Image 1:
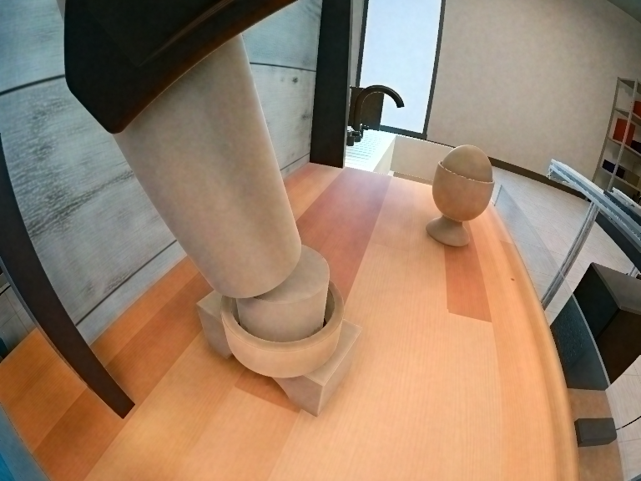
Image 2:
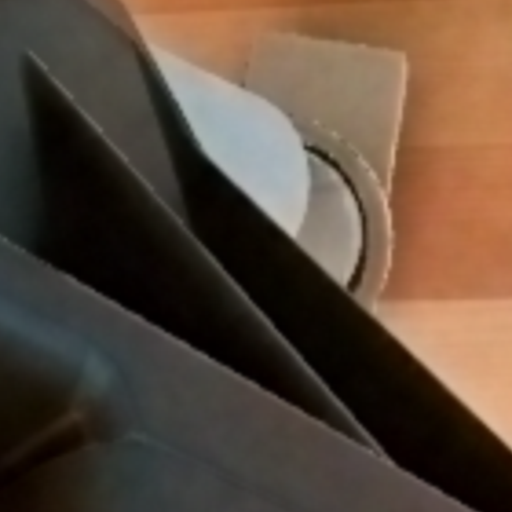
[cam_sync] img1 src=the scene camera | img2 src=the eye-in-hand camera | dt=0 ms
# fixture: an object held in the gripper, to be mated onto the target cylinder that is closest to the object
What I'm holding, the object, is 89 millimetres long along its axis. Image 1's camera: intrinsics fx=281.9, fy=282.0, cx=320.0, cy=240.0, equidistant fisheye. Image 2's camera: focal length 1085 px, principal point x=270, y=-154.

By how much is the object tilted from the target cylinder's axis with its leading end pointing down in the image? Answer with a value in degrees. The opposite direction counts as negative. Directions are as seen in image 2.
+7
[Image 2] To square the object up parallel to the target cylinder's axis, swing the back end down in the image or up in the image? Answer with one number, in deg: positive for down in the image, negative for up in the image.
+7
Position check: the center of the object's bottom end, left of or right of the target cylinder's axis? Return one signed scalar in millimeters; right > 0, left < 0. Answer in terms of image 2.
-4.7
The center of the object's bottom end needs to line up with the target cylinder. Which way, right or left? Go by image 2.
right
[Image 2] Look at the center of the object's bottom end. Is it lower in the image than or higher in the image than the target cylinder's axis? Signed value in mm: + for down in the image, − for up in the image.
-6.9
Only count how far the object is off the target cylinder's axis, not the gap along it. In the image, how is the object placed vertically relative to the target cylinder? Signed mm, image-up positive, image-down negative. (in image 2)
+6.9 mm
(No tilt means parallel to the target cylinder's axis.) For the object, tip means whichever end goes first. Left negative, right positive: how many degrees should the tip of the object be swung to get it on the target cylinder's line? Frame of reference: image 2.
-19°
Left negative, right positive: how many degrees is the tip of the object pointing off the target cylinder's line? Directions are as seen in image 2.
19°
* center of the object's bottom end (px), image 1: x=251, y=254
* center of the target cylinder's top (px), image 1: x=281, y=267
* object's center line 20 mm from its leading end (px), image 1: x=224, y=199
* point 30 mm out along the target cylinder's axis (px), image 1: x=282, y=168
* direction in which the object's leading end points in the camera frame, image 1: [0.15, 0.67, 0.73]
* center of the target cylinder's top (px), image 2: x=259, y=235
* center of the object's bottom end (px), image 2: x=223, y=187
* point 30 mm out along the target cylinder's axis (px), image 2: x=227, y=240
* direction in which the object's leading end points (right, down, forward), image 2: [0.43, 0.40, 0.81]
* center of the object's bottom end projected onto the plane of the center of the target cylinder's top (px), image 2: x=229, y=188
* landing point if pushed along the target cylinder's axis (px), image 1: x=252, y=269
